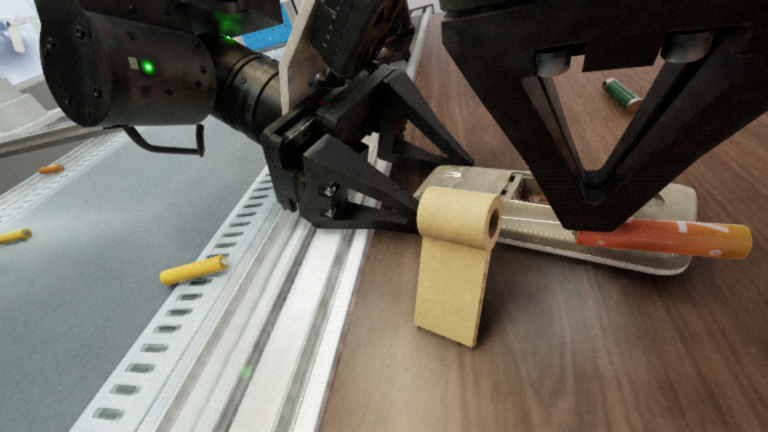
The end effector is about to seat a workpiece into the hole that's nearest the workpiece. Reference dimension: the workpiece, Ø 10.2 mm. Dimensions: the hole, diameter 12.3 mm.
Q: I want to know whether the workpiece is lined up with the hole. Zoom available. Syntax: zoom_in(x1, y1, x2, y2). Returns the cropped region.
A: zoom_in(390, 82, 740, 432)
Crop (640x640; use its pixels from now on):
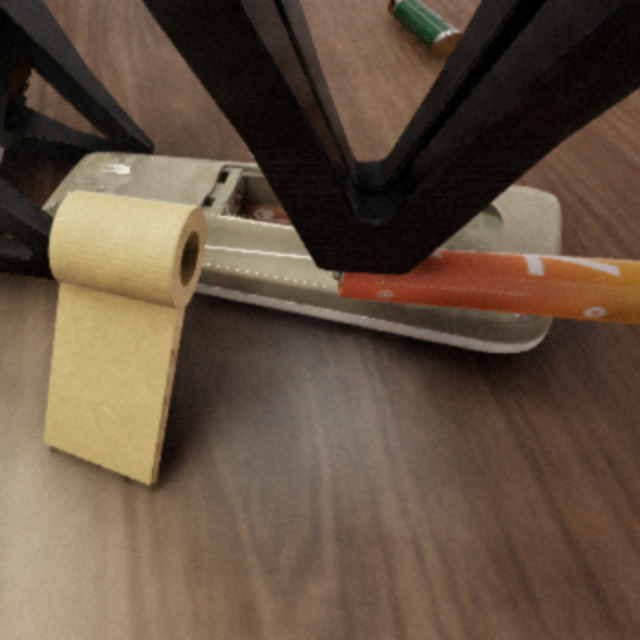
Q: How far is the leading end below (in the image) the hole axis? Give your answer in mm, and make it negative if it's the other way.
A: -2.8
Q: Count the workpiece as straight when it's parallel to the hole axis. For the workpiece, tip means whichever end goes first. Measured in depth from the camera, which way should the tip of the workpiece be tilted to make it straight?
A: Away from the camera
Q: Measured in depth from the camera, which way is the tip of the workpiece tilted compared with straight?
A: Toward the camera
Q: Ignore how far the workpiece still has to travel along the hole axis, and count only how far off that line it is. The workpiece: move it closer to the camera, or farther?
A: Farther
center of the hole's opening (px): (189, 258)
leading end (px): (333, 269)
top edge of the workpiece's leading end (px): (335, 244)
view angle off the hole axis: 75°
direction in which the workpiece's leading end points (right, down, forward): [-0.91, -0.07, 0.40]
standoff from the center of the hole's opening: 27.4 mm
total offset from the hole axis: 3.7 mm
